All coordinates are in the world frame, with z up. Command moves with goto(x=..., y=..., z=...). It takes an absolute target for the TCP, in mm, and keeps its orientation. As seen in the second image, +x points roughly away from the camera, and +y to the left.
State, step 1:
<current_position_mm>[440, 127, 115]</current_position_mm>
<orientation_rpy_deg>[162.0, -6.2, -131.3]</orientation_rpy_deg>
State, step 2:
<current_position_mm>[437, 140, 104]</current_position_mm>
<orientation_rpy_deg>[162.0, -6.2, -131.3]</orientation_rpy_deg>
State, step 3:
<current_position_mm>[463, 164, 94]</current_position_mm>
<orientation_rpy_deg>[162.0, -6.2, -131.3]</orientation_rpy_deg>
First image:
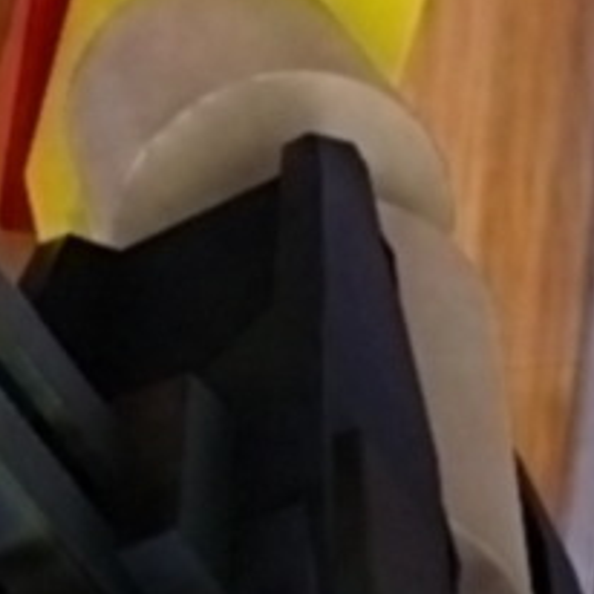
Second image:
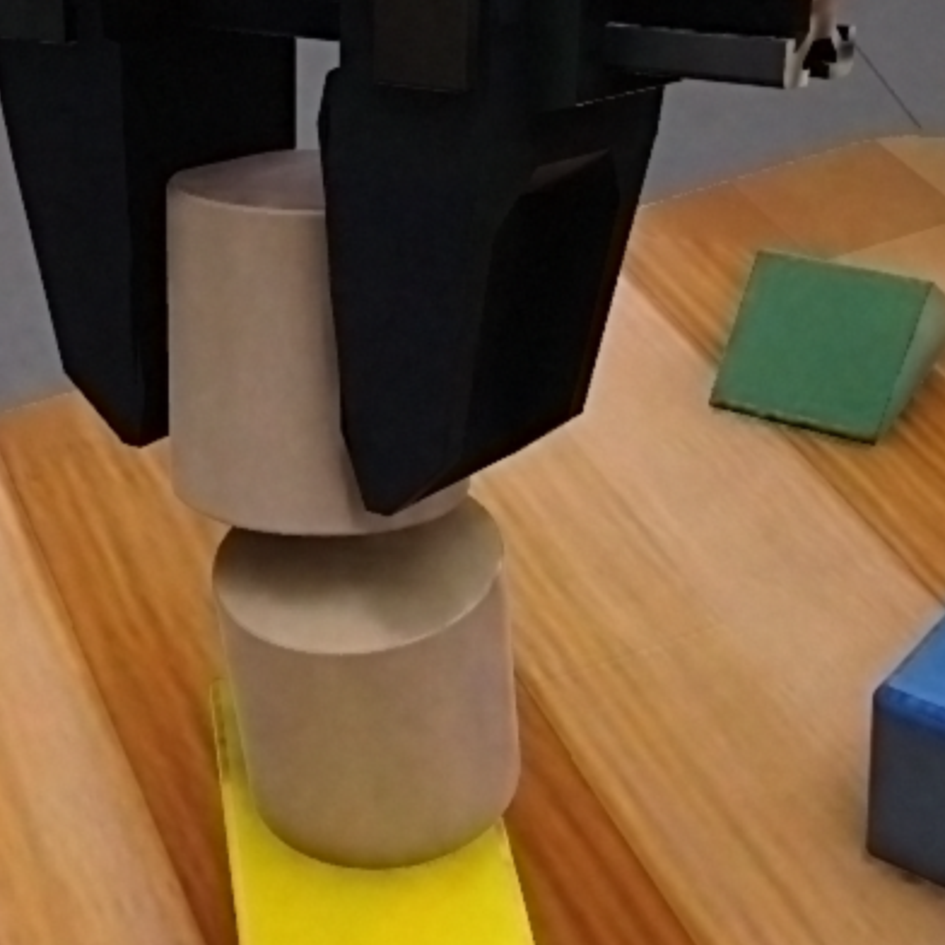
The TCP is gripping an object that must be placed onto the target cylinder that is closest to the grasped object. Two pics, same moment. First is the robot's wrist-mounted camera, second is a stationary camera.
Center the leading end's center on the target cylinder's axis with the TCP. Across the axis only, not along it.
goto(x=458, y=161, z=94)

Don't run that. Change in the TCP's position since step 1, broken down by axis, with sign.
[23, 37, -21]

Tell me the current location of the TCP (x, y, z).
[463, 164, 94]

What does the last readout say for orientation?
[162.0, -6.2, -131.3]
